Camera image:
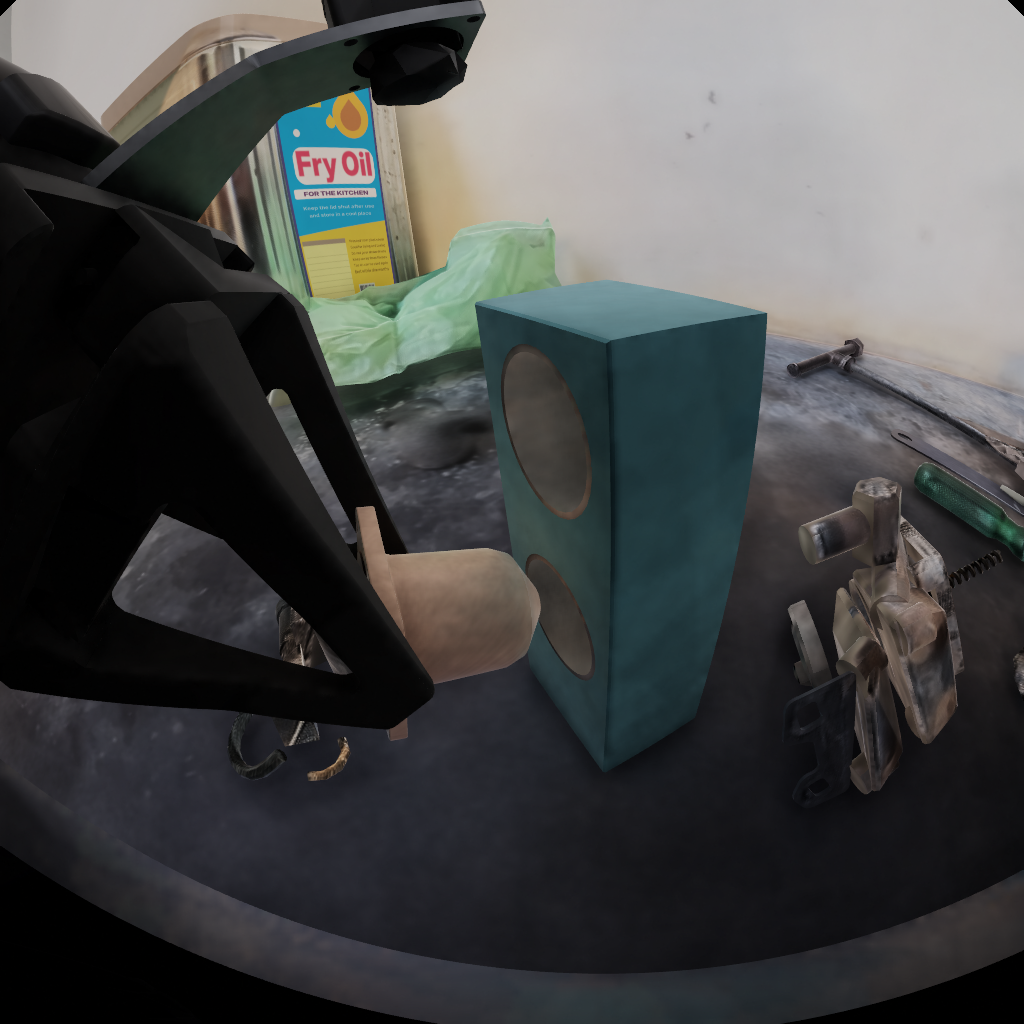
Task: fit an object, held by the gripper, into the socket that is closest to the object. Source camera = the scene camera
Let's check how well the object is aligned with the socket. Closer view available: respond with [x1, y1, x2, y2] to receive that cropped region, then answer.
[400, 440, 690, 730]
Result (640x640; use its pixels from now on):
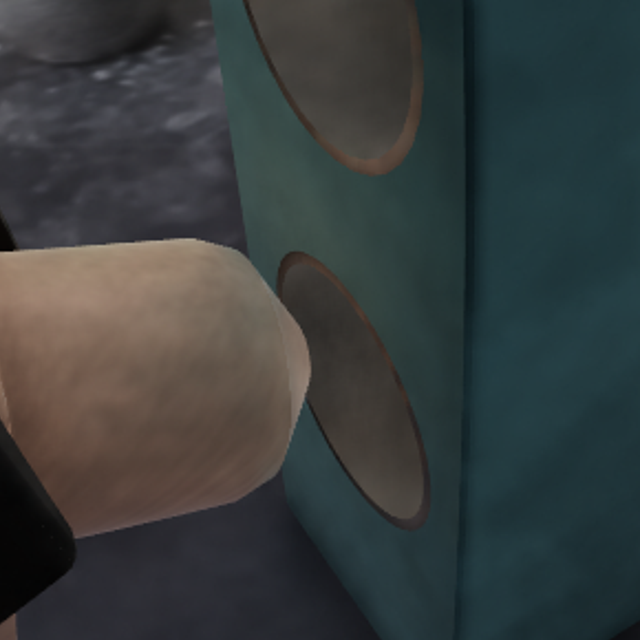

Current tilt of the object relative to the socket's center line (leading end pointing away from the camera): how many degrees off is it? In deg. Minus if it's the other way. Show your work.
If it were straight, the object would be seen about 74° from end-on
It's seen about 67° from end-on
Its rear end leans 74 - 67 = 7° toward the camera, so its leading end points away from the camera
Answer: 7

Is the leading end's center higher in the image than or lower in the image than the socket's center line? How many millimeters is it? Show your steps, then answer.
Leading end at [293, 356], socket at [347, 393]
Gap along the axis ≈ 4.2 mm
Pushed straight in, it lands at [325, 342]
Its miss has a component of 55.8 px up in the image
Scale that way ≈ 8.41 px/mm
Offset = 55.8 / 8.41 = 6.6 mm
Answer: Higher, 6.6 mm

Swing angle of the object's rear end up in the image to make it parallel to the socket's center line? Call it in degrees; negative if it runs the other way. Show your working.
Leading end at [293, 356]
30 mm back along its center line: [41, 396]
If it were straight, that would be at [55, 456]
The difference has a component of 59.3 px up in the image
At about 9.04 px/mm, that's 59.3 / 9.04 = 6.6 mm
Its rear end leans asin(6.6 / 30) = 13° that way, so its leading end points down in the image
Answer: -13

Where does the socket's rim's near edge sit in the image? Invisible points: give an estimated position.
[393, 377]

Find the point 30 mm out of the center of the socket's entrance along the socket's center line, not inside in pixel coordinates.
[113, 496]

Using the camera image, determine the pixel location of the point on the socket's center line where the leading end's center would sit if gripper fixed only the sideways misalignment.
[316, 407]
